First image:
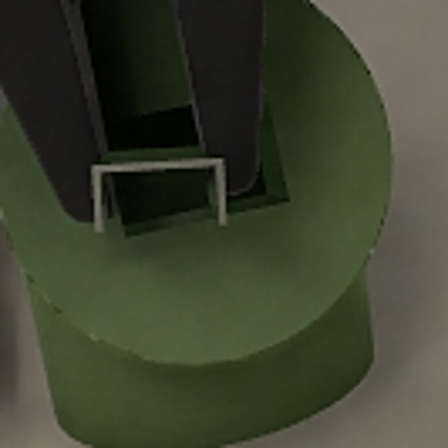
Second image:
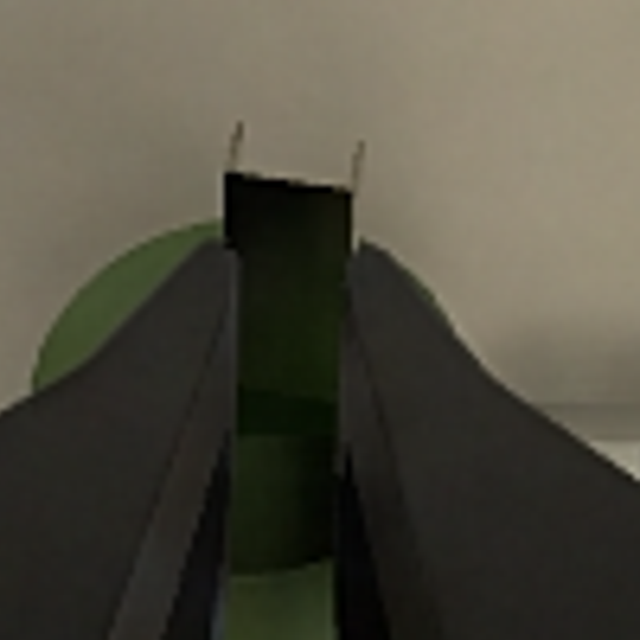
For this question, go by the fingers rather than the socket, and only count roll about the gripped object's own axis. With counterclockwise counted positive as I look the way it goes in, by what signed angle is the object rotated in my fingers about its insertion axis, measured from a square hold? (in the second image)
-8.5°
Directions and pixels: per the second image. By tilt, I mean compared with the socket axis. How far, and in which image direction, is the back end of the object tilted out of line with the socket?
3.7° to the right
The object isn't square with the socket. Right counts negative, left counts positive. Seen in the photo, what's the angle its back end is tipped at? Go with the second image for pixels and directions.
-3.7°
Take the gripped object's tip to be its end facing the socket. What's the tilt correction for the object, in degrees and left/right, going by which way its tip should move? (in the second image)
3.7° right
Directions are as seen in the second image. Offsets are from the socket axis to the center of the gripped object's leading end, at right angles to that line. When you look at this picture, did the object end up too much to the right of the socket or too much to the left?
right
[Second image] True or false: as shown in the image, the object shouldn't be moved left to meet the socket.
False
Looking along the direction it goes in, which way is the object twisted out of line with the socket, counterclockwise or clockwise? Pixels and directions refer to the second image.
It's twisted 8.8° clockwise out of line.
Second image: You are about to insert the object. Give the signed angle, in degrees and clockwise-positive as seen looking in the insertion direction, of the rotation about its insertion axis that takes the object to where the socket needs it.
-8.8°
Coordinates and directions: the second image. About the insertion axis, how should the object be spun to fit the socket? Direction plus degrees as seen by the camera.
CCW 8.8°
